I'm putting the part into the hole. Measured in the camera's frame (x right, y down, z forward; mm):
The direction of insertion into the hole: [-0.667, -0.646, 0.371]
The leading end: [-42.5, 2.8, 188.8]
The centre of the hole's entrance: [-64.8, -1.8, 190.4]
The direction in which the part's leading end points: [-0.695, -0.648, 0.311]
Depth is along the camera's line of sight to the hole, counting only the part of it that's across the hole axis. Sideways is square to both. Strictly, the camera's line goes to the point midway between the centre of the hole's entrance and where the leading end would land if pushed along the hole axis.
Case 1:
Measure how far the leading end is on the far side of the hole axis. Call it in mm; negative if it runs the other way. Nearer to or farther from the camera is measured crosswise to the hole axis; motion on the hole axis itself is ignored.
2.7
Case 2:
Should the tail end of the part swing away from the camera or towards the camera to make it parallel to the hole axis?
towards
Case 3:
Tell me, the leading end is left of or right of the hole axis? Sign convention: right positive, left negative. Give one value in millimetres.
13.2
